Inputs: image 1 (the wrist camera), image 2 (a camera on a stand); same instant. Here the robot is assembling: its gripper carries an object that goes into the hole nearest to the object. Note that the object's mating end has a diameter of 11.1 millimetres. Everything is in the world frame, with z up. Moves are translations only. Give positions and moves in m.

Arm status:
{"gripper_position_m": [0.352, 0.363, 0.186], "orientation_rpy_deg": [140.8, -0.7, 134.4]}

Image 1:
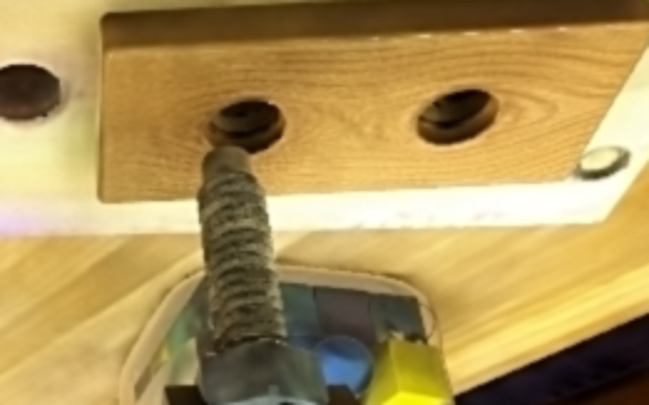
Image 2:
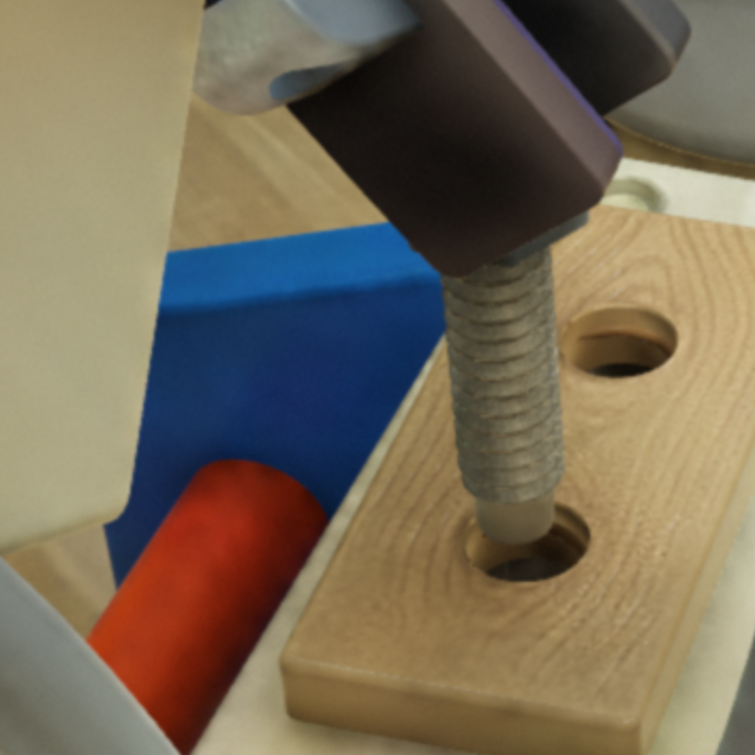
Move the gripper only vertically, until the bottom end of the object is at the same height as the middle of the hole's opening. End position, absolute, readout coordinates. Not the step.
[0.352, 0.363, 0.180]
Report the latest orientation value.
[140.8, -0.7, 134.4]
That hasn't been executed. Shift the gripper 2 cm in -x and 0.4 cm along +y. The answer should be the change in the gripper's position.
[-0.020, 0.004, 0.000]
